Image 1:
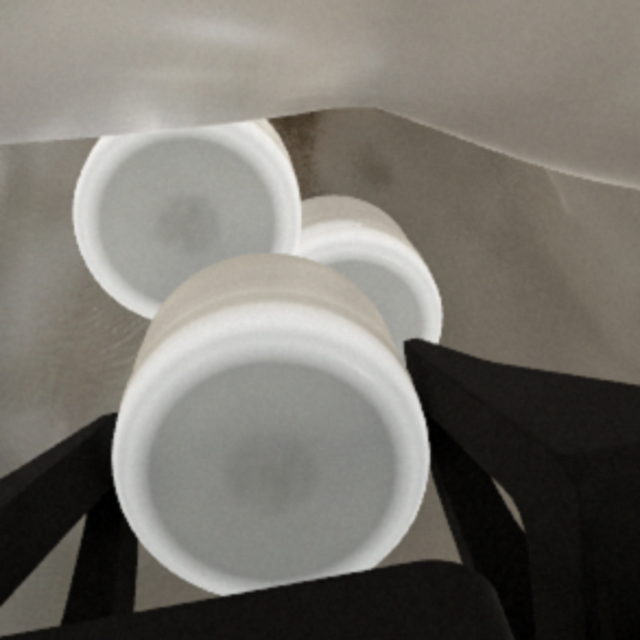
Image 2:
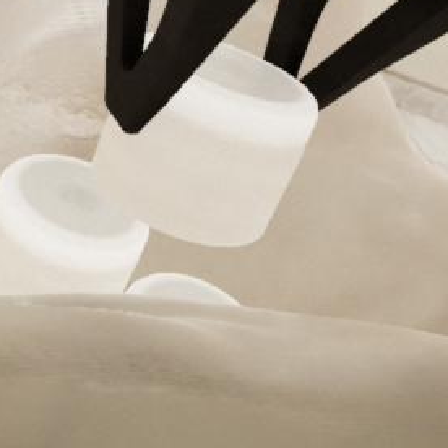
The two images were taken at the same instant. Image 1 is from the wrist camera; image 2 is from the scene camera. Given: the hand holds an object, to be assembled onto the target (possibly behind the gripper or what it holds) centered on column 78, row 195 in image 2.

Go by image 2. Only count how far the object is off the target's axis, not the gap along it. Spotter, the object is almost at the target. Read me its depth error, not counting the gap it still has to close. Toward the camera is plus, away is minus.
+14.0 mm
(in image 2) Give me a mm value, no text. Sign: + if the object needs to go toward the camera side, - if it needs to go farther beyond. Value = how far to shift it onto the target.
-14.0
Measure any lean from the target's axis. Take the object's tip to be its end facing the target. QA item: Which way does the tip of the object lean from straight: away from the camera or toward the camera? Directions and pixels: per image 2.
The tip leans 3° toward the camera.
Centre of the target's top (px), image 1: [185, 226]
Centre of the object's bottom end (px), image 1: [267, 377]
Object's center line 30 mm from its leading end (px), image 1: [270, 447]
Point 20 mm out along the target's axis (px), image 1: [179, 254]
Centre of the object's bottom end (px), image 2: [179, 190]
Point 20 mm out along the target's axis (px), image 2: [98, 145]
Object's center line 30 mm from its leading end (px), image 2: [217, 98]
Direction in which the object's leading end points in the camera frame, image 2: [-0.31, 0.85, 0.43]
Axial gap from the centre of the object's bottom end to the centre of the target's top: 24.5 mm
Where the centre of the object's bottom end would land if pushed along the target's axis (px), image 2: [148, 253]
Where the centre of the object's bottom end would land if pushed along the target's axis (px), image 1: [263, 328]
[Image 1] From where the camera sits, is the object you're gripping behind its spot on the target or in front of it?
Behind
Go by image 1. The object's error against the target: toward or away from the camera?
Away
